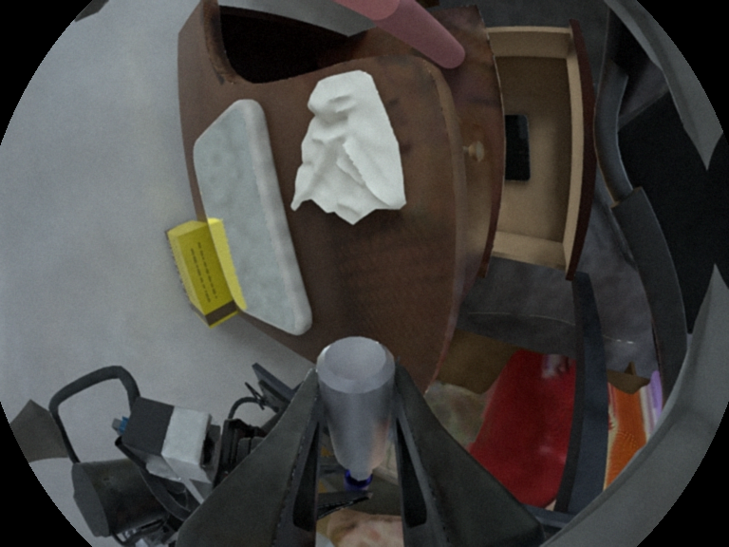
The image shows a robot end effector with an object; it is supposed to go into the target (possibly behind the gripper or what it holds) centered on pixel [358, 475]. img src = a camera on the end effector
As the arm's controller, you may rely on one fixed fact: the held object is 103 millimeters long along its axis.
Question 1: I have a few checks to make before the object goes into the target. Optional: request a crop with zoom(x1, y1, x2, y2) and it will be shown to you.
zoom(290, 400, 390, 500)
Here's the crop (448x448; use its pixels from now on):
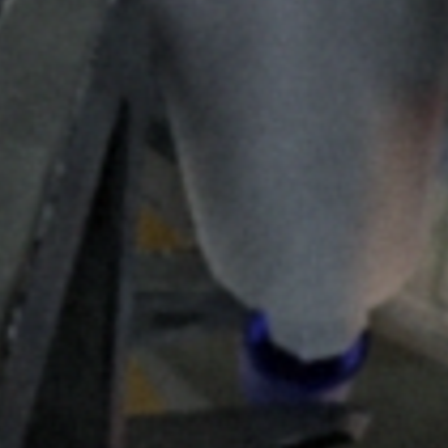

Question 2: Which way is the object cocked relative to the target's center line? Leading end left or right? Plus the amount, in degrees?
Right, 7.2 degrees

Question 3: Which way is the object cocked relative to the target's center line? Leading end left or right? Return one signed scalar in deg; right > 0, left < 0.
7.2

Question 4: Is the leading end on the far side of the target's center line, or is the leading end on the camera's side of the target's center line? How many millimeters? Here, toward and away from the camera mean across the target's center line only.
Far side, 1 mm

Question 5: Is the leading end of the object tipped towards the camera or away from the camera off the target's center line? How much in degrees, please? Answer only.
Towards, 2.0 degrees

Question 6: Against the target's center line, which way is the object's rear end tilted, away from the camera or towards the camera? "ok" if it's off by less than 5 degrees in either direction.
ok

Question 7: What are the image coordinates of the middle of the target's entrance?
[306, 337]

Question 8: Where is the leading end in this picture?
[315, 316]

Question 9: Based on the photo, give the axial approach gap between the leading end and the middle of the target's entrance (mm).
10 mm

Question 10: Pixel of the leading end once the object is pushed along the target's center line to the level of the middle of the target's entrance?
[309, 335]

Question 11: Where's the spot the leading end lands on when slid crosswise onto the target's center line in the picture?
[312, 319]
